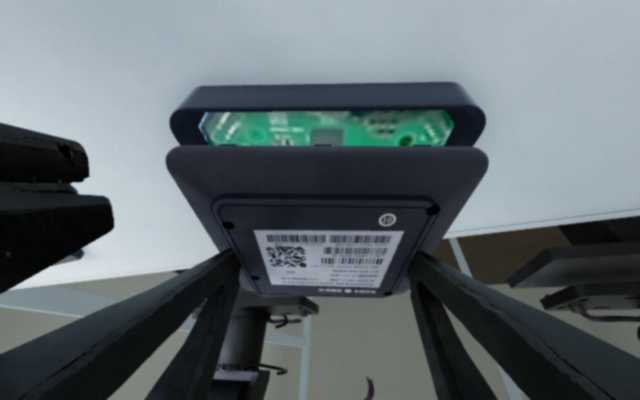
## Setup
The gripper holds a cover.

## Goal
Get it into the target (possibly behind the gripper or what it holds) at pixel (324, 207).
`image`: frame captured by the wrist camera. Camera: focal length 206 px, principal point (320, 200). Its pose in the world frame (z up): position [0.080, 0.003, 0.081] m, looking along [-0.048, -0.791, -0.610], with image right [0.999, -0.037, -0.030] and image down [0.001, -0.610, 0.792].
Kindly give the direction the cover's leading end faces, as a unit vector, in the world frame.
[-0.01, -0.15, -0.99]

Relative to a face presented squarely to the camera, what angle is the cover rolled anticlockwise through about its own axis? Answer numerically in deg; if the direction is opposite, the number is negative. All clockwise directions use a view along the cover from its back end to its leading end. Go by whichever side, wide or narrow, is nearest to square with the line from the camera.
1

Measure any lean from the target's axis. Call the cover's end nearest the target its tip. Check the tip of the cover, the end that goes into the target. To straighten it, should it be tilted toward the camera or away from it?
Toward the camera

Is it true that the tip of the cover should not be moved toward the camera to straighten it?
No

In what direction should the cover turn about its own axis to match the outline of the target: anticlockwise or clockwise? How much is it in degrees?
Anticlockwise, 1 deg

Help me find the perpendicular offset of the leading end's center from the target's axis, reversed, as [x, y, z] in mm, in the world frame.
[0.3, 5.2, 0.0]

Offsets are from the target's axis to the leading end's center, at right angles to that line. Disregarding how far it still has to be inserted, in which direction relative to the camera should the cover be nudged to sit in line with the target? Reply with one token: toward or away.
toward

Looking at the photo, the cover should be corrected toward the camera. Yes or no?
Yes

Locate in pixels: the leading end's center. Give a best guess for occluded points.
(323, 240)

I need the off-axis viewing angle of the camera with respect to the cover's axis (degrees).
55 deg

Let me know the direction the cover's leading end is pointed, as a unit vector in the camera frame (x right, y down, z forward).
[0.03, -0.69, 0.72]

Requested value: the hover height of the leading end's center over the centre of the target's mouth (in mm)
16.3 mm

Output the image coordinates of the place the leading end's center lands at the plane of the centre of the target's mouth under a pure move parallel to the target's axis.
(324, 213)
